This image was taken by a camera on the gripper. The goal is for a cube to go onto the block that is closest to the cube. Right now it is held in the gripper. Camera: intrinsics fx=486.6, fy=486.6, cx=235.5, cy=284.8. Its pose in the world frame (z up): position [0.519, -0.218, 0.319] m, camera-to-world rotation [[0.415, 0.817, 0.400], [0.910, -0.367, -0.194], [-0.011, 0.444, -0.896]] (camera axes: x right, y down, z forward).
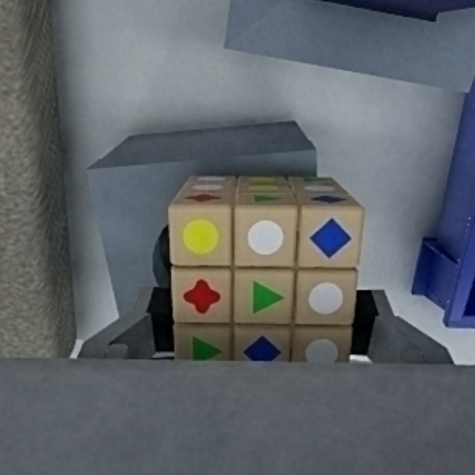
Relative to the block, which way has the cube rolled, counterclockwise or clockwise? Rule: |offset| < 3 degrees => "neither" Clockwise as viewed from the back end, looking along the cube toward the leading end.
Clockwise
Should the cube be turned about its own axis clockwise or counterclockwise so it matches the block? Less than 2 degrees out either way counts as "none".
Counterclockwise
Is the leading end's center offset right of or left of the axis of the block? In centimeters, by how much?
Right, 1.97 cm
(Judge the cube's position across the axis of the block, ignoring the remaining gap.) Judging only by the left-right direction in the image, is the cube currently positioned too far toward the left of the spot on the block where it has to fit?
No
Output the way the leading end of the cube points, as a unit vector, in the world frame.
[0.09, -0.03, -1.00]
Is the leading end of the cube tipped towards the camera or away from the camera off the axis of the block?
Away
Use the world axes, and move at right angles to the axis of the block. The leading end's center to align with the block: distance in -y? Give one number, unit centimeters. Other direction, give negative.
2.29
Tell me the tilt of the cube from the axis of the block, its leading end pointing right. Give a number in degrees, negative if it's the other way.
0.8
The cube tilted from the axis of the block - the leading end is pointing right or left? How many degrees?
Right, 0.8 degrees
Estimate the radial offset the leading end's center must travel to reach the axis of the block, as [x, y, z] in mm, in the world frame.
[2.0, -22.9, 0.0]
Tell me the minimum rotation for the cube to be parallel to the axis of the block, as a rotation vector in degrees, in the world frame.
[2, 5, 0]
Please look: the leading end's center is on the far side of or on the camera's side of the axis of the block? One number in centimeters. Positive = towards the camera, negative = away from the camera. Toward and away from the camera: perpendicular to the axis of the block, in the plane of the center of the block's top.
1.19
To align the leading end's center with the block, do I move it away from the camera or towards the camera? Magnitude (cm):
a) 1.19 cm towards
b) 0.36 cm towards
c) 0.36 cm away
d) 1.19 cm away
d
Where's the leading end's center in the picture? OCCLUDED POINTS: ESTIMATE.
(259, 245)
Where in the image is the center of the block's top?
(212, 265)
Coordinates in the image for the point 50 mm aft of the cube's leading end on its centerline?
(263, 289)
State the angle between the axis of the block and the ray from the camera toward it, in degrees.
24.3 degrees
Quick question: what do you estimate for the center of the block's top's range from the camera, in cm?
21.2 cm
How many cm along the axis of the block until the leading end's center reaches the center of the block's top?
0.42 cm
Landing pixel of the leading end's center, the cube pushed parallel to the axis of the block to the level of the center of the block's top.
(259, 241)
